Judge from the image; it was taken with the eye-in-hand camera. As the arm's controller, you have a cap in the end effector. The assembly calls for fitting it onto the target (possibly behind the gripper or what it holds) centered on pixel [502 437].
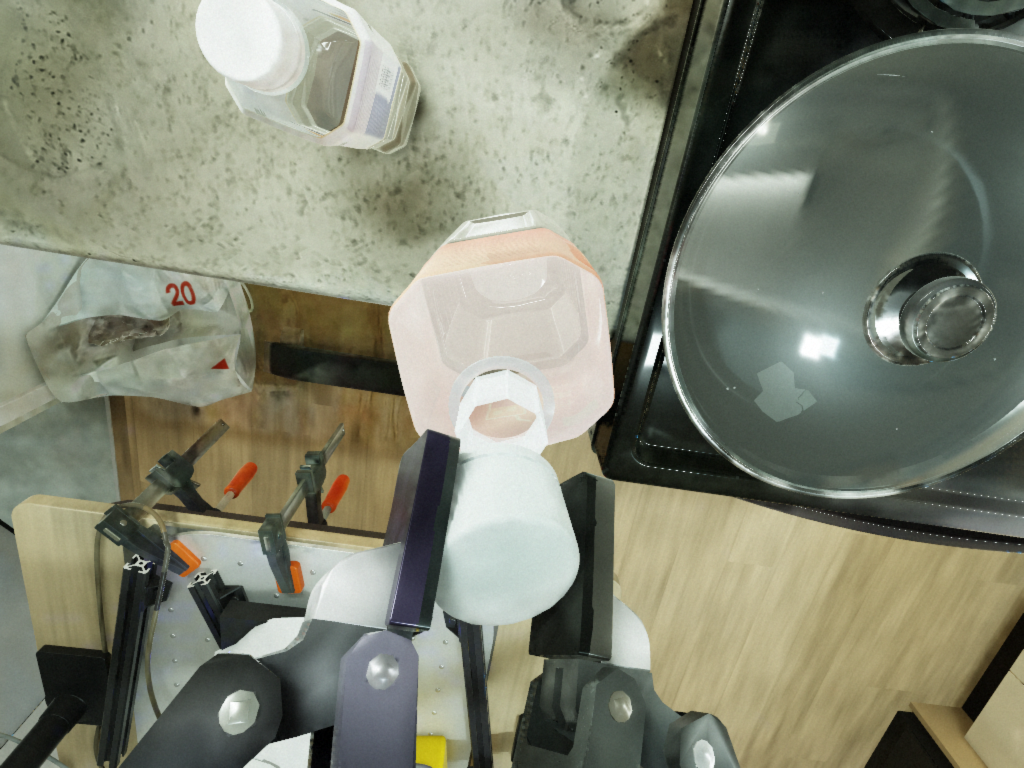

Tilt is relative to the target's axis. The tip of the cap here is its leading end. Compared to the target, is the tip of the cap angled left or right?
Left.
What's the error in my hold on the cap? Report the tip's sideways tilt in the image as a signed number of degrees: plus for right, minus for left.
-8.8°
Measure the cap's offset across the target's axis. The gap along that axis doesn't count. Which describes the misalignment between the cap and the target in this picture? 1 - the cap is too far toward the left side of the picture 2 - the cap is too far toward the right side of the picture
1
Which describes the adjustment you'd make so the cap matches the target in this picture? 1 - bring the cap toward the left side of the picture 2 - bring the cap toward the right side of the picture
2
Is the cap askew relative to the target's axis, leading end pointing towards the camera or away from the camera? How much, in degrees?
Towards, 5.9 degrees
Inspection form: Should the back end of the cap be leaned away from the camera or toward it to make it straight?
The back end should be leaned 5.9° toward the camera.
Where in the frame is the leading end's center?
[491, 498]
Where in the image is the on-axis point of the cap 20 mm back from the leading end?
[503, 563]
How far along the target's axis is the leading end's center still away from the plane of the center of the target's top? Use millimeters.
30.8 mm
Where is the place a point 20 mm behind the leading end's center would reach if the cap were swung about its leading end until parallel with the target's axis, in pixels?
[488, 556]
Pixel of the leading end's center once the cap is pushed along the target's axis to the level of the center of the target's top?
[495, 437]
